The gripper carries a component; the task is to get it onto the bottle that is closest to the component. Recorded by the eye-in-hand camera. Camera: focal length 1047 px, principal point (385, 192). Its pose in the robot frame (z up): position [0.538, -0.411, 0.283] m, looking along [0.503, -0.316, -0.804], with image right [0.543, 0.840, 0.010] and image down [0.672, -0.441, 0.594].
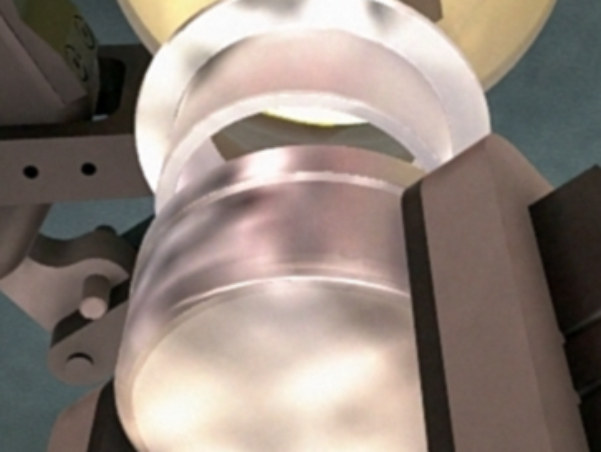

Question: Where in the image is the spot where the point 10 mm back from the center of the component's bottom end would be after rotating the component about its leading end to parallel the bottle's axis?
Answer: (316, 389)
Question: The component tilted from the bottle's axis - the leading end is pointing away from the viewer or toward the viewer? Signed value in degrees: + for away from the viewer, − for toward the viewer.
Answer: -1
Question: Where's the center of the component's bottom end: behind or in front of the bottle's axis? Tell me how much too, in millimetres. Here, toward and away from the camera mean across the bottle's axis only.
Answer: Behind, 1 mm
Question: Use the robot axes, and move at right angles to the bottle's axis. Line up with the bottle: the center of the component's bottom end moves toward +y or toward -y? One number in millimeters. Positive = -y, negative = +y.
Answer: 1
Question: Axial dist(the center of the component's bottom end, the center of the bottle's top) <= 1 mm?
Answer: No
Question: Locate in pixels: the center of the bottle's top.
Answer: (306, 222)
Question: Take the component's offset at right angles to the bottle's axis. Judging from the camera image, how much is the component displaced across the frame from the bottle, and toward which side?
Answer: 2 mm toward the right
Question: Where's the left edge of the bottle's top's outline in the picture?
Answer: (151, 211)
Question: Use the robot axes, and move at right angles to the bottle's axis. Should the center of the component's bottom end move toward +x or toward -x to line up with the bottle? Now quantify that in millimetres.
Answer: -x, 2 mm
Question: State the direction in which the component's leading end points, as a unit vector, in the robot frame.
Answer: [-0.02, 0.01, -1.00]
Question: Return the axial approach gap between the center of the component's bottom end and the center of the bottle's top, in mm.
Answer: 8 mm
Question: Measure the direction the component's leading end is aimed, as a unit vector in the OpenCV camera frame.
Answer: [-0.01, -0.61, 0.79]
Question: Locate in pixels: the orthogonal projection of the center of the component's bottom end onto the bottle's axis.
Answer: (300, 284)
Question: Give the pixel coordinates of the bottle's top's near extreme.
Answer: (314, 91)
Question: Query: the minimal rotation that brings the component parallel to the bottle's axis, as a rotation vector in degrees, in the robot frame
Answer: [-1, -1, 0]
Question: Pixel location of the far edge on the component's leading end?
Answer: (312, 412)
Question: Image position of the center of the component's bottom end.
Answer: (321, 291)
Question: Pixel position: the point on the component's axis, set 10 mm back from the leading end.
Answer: (316, 391)
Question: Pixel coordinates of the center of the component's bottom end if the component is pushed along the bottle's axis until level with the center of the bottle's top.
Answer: (325, 229)
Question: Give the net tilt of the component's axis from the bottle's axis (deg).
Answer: 1°
